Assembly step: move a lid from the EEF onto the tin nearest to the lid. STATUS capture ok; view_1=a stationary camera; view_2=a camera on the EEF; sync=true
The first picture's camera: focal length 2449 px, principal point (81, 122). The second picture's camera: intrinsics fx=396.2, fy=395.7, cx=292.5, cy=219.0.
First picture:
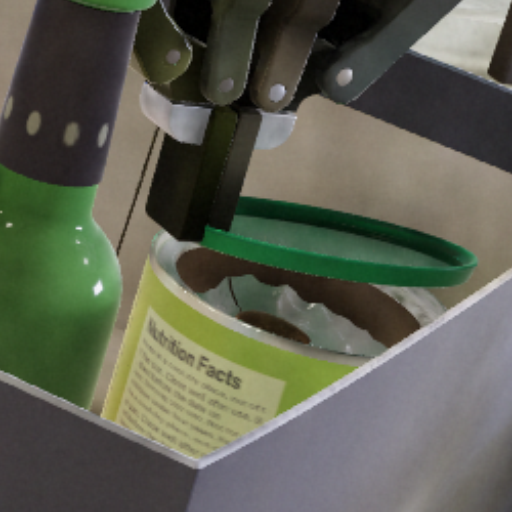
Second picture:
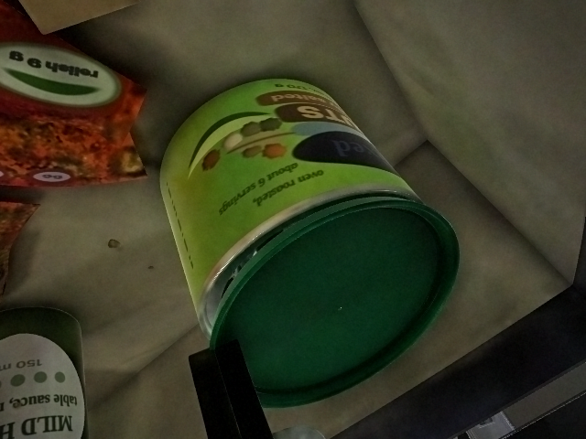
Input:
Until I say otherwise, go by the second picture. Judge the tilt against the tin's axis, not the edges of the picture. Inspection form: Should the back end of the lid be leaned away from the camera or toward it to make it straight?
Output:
The back end should be leaned 11° away from the camera.

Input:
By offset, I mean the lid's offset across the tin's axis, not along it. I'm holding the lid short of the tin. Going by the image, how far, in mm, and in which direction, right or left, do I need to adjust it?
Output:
1 mm, left

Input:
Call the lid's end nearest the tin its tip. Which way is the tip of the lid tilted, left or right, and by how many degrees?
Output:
Left, 5 degrees

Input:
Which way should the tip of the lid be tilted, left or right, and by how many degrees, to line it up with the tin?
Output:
Right, 5 degrees

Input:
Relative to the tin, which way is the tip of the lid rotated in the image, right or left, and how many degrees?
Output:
Left, 5 degrees
